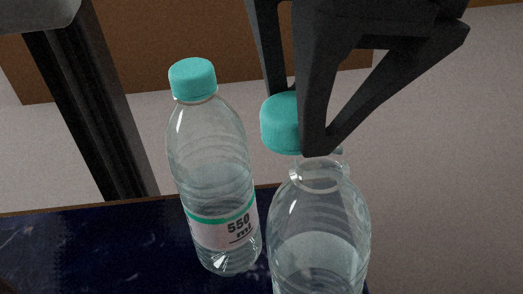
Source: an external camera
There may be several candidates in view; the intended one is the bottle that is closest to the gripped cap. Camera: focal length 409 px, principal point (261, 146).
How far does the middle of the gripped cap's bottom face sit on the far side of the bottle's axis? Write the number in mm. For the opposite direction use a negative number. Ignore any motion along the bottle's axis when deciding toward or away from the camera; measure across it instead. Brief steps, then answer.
Leading end at (292, 134), bottle at (319, 169)
Gap along the axis ≈ 24.2 mm
Pushed straight on, it lands at (294, 169)
Its miss has a component of 0.6 px to the far side
Scale that way ≈ 1.33 px/mm
Offset = 0.6 / 1.33 = 0.5 mm
Final answer: 0.5

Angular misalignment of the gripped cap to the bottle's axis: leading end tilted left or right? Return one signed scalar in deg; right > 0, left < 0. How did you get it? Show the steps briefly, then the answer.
Leading end at (292, 134)
10 mm back along its center line: (292, 118)
If it were straight, that would be at (292, 118)
The difference has a component of 0.2 px right
At about 2.1 px/mm, that's 0.2 / 2.1 = 0.1 mm
Its back end leans asin(0.1 / 10) = 1° that way, so its leading end points left
Final answer: -1

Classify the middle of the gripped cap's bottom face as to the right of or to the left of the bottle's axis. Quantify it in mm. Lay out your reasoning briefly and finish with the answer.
Leading end at (292, 134), bottle at (319, 169)
Gap along the axis ≈ 24.2 mm
Pushed straight on, it lands at (294, 169)
Its miss has a component of 25.0 px left
Scale that way ≈ 1.9 px/mm
Offset = 25.0 / 1.9 = 13.2 mm
Final answer: 13.2 mm left
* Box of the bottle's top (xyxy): [289, 149, 349, 191]
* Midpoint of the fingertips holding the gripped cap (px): (298, 134)
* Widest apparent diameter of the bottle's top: 61 px
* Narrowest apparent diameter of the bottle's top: 42 px
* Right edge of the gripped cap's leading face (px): (324, 134)
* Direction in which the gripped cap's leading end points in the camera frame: [0.07, 0.74, 0.67]
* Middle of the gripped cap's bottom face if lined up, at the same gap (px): (319, 134)
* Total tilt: 1°
